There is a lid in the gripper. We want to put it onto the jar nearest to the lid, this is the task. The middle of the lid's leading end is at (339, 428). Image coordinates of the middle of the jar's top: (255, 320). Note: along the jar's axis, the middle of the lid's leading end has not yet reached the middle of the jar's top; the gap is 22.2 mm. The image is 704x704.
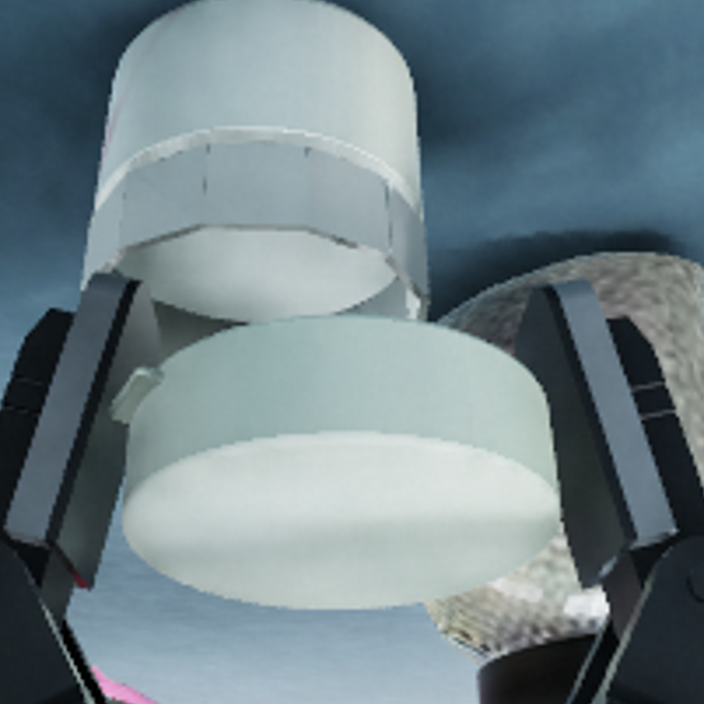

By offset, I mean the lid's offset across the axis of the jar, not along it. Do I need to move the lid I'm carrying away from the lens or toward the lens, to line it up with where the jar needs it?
I need to move it away from the lens.

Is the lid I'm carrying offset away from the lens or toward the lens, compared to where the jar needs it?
It's offset toward the lens.

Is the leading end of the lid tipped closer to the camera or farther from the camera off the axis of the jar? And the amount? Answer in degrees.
farther, 5°

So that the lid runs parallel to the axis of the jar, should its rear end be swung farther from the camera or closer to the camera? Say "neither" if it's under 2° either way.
farther
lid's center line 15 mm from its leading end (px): (341, 534)
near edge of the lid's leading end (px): (348, 309)
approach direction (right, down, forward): [-0.05, -0.84, 0.54]
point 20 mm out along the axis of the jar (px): (252, 445)
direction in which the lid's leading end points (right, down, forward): [-0.05, -0.79, 0.61]
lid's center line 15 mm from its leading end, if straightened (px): (341, 538)
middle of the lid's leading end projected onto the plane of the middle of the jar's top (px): (336, 281)
